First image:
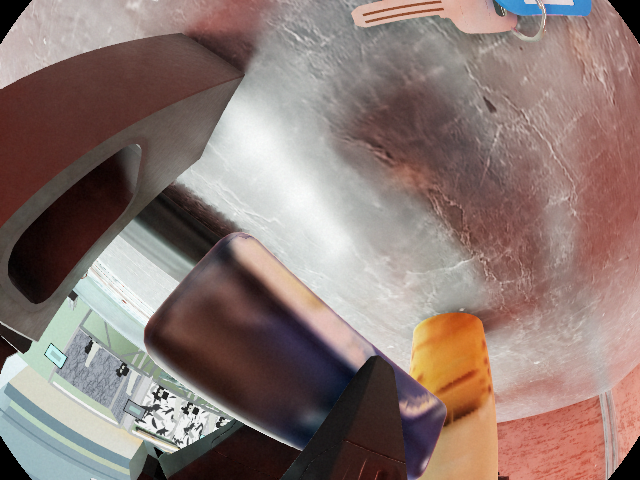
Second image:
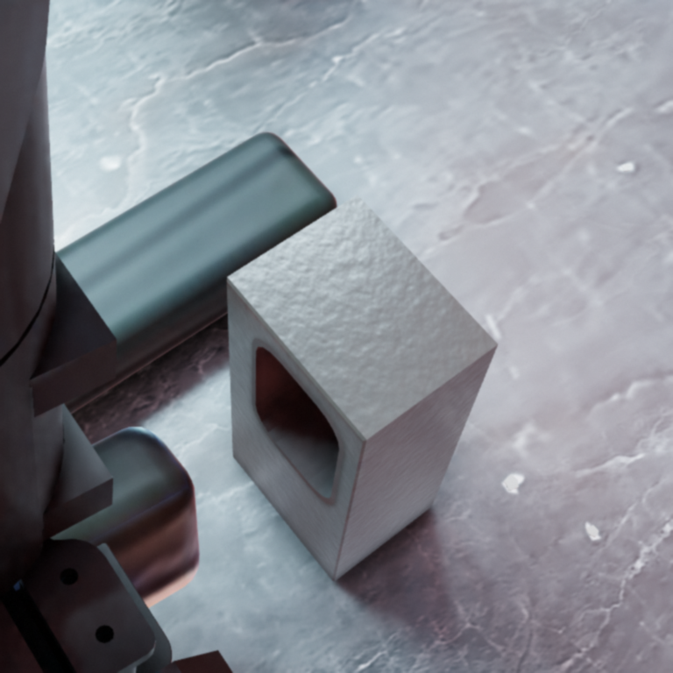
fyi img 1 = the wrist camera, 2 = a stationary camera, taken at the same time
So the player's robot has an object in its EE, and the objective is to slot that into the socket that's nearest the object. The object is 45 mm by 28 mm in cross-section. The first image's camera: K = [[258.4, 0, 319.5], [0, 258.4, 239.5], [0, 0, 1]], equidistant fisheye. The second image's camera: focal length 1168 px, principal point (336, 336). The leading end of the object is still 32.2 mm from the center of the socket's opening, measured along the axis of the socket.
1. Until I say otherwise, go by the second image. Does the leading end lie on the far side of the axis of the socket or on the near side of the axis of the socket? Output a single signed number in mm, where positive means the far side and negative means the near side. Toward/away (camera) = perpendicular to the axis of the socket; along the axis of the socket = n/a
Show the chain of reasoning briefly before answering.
The second image: leading end at (179, 495), socket at (294, 425)
The first image: leading end at (183, 280), socket at (81, 223)
Let g be the gap along the axis, d the offset away from the second image's camera, and s the offset downward in the second image
s ≈ -2.2 mm
In the second image it looks 33.5 mm out along the axis: 0.96 g + 0.27 d = 33.5
In the first image it looks -6.0 mm across the axis (down is positive): -0.8 d - 0.6 s = -6.0
Solving: g = 32.3 mm, d = 9.2 mm
=> 9.2
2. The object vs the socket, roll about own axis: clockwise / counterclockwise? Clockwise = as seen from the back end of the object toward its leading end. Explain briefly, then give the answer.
Across its leading end, its midline runs from (158, 467) to (202, 524)
Matched to the socket, that would run from (158, 463) to (201, 528)
So it's rolled about 13° counterclockwise
=> Counterclockwise
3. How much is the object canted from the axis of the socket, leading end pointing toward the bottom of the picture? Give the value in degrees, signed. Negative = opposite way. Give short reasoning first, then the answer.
Leading end at (179, 495)
20 mm back along its center line: (109, 534)
If it were straight, that would be at (112, 542)
The difference has a component of 8.2 px toward the top of the picture
At about 4.11 px/mm, that's 8.2 / 4.11 = 2.0 mm
Its back end leans asin(2.0 / 20) = 6° that way, so its leading end points toward the bottom of the picture
=> 6
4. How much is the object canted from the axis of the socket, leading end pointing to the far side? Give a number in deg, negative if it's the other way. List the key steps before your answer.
If it were straight, the object would be seen about 81° from end-on
It's seen about 75° from end-on
Its back end leans 81 - 75 = 6° to the near side, so its leading end points to the far side
=> 6
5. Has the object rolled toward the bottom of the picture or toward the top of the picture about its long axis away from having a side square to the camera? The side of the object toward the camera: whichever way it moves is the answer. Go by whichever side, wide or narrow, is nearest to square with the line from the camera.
Up
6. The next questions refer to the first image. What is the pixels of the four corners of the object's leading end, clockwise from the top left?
(233, 225), (216, 246), (143, 329), (137, 331)
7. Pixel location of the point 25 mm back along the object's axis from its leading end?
(247, 336)
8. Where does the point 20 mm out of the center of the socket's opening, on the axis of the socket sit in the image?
(133, 269)
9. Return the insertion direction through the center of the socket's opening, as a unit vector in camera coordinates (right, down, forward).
[-0.76, -0.58, -0.30]
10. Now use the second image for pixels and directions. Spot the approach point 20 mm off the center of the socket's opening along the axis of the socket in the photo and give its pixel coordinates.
(230, 470)
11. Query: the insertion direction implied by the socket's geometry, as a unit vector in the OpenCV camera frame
[0.78, -0.53, 0.34]
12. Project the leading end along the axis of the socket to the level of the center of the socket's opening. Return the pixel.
(281, 424)
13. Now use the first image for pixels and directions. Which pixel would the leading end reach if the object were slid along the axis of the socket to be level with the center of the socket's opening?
(101, 214)
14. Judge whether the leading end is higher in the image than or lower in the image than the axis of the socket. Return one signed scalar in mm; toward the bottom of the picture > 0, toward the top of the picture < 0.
-5.7
